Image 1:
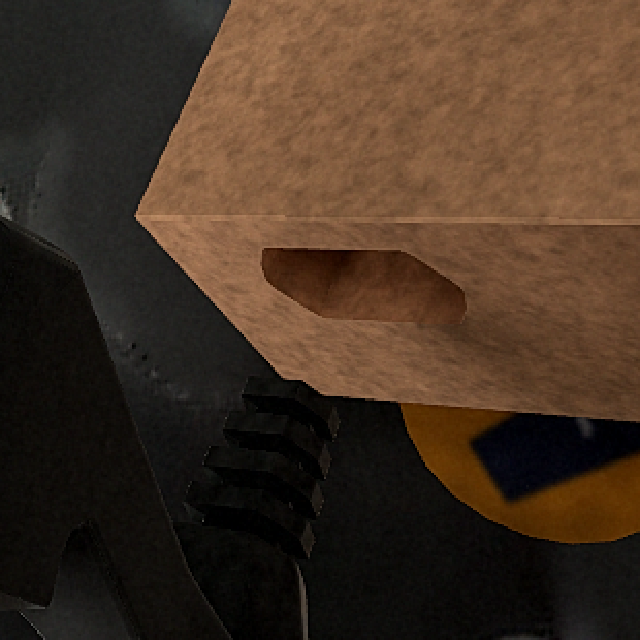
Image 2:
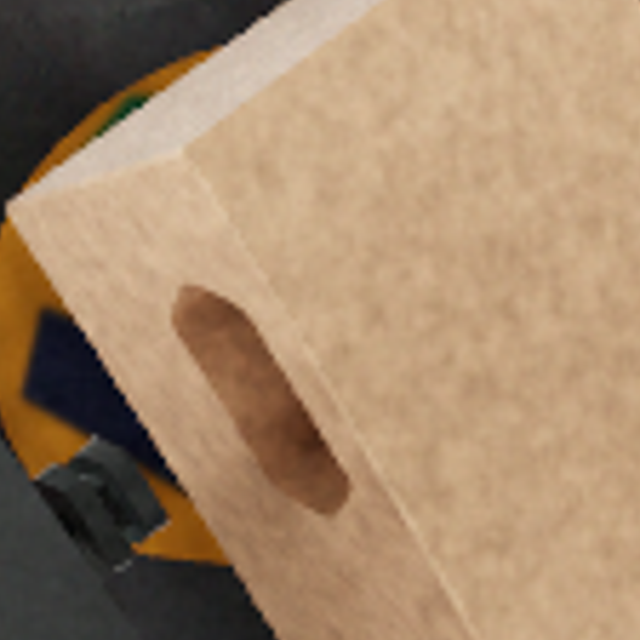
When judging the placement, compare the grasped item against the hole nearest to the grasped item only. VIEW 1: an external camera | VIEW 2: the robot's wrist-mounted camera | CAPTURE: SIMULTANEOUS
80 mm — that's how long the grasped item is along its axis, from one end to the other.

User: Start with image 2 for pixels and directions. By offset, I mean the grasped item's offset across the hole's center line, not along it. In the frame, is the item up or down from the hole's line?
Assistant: It's up from the line in the frame.
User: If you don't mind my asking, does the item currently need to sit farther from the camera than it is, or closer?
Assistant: farther
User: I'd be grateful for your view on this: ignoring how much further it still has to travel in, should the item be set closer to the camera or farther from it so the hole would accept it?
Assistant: farther
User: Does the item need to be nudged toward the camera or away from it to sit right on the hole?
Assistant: Away from it
